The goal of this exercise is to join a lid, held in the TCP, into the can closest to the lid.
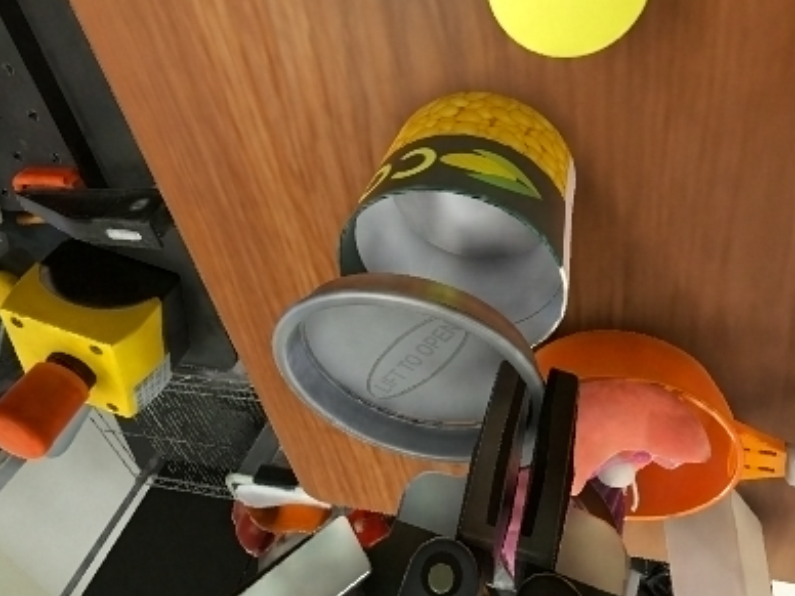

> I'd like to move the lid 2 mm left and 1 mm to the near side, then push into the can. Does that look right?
No. That move goes the wrong way. Swing the lid's rear end 6 degrees to the near side, pivoting on its leading end. Move the lid 2 mm right and 1 mm to the near side. Then push it straight in.
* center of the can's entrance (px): [447, 282]
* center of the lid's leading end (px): [415, 354]
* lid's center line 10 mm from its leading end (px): [403, 391]
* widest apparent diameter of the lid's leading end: 249 px
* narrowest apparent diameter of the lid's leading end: 135 px
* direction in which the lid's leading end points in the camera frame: [0.23, -0.62, 0.75]
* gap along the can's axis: 25 mm
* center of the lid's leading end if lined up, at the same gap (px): [425, 354]
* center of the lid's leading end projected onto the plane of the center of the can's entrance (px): [438, 282]
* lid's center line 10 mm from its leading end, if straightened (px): [403, 388]
